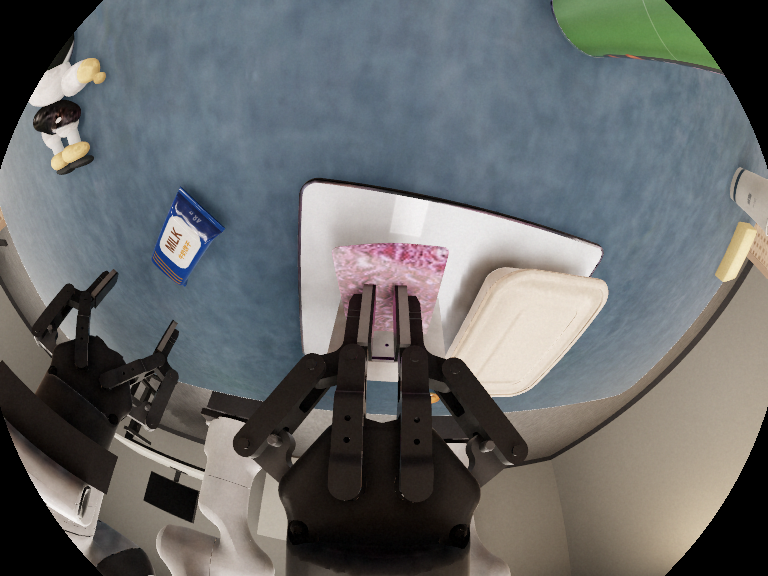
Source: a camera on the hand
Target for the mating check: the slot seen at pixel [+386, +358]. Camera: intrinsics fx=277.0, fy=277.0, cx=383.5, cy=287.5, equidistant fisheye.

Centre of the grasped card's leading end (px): (387, 331)
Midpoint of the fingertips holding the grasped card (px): (384, 304)
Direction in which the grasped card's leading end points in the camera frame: [-0.01, 0.60, 0.80]
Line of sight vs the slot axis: 35°
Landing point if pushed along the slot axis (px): (386, 349)
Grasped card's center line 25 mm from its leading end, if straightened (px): (388, 307)
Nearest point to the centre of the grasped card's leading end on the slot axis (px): (386, 341)
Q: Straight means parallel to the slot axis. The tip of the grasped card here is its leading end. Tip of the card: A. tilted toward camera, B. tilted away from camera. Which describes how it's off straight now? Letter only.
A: B
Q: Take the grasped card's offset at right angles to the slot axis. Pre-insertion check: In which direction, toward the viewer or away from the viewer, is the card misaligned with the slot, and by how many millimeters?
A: Away from the viewer, 8.8 mm
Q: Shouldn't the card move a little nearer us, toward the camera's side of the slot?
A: Yes
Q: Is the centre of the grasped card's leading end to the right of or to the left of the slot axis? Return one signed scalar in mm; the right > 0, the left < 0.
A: 0.4
